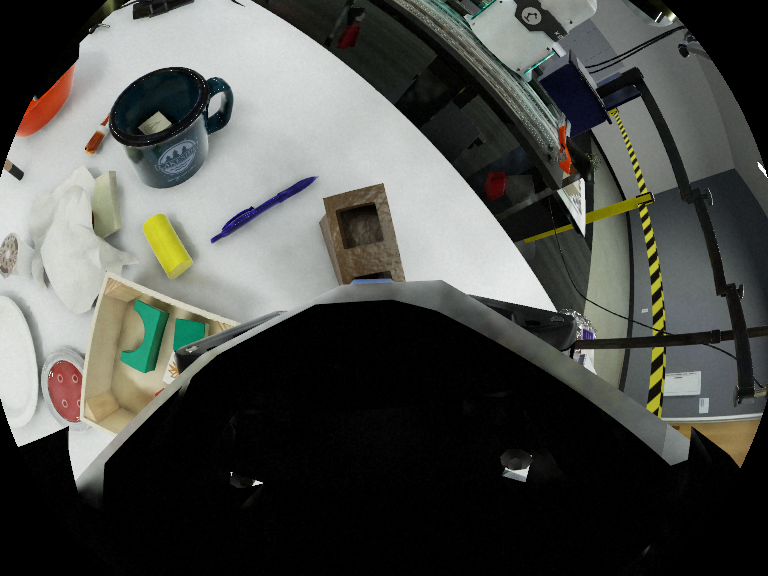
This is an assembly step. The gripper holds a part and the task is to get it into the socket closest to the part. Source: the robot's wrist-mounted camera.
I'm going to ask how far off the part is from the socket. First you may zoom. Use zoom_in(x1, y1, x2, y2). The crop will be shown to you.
zoom_in(320, 240, 420, 340)
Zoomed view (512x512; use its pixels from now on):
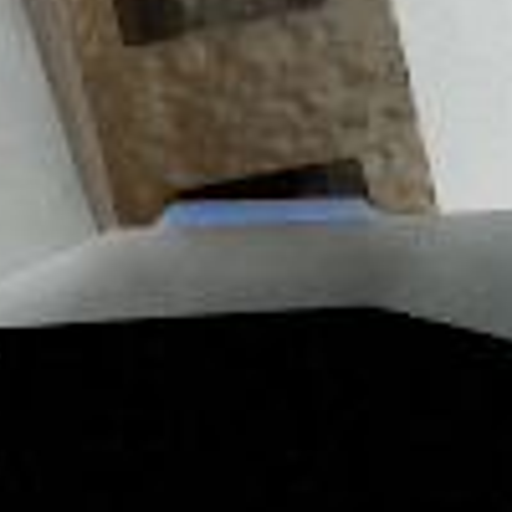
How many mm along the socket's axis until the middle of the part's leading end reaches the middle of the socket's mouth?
Unclear from nearly end-on: about 14 to 38 mm. A side view would help.
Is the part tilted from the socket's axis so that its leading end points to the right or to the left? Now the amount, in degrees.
Can't tell exactly from this view: somewhere between 12° left and 17° right. I'd look again from closer, or from another side.
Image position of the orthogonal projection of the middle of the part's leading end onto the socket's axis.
(269, 311)
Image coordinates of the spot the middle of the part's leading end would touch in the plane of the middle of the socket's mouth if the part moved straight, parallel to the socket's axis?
(286, 264)
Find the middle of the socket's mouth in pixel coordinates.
(283, 273)
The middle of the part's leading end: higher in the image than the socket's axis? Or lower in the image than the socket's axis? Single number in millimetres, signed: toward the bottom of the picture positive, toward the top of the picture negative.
-1.6
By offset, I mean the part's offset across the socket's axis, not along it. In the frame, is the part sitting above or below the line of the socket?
Above
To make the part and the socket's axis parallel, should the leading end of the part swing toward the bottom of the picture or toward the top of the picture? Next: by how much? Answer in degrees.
Unclear from this view: probably between 26° up and 3° down. I'd look again from closer, or from another side.
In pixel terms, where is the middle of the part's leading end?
(273, 301)
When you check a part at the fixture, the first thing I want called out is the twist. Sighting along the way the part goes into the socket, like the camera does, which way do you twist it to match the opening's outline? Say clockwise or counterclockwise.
counterclockwise
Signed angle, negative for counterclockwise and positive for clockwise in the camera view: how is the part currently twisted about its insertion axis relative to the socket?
10°
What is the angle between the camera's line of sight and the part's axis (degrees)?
8
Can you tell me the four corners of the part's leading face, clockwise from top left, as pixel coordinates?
(166, 203), (370, 193), (378, 396), (178, 406)
